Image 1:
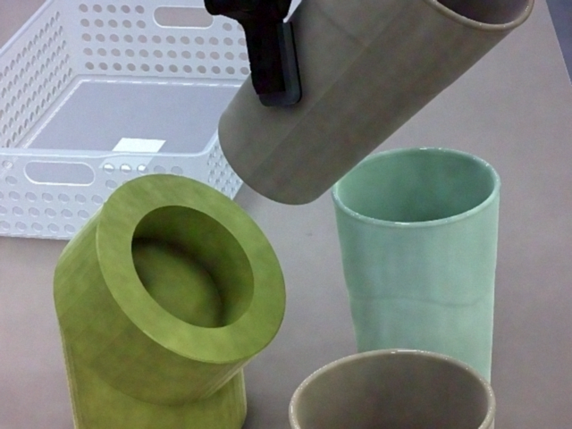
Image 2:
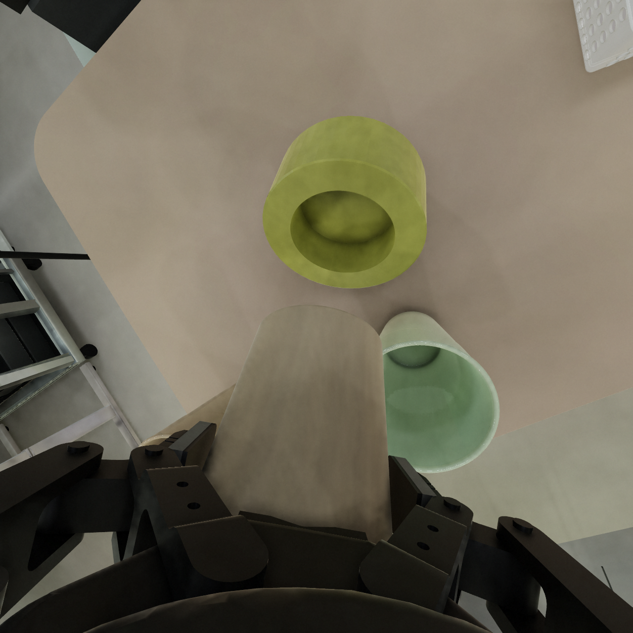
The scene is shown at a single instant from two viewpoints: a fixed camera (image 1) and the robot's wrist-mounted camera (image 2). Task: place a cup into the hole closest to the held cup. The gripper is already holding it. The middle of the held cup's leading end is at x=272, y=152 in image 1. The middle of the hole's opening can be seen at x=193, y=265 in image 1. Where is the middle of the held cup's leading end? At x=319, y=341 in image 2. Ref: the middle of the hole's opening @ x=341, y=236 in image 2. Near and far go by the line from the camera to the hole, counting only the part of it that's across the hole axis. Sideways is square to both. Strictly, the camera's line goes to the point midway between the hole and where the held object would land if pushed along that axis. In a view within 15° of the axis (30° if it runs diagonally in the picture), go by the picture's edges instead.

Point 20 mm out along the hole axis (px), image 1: x=212, y=247
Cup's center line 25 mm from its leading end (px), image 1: x=298, y=124
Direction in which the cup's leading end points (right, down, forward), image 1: [-0.52, 0.55, 0.66]
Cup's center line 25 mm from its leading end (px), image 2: x=312, y=385
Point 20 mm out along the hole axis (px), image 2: x=337, y=256
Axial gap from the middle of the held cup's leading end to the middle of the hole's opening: 94.7 mm
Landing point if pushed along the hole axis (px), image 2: x=343, y=223
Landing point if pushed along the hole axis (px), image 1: x=181, y=246
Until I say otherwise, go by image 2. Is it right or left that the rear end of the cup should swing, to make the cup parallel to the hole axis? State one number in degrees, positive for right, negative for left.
-1.7
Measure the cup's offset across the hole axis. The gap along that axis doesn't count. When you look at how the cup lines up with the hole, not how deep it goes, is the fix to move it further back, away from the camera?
Yes
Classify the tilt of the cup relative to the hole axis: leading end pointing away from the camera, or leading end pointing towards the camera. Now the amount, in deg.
2.2° away
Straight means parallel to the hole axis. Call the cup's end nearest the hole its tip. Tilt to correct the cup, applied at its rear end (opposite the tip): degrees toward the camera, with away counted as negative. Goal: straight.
-2.2°
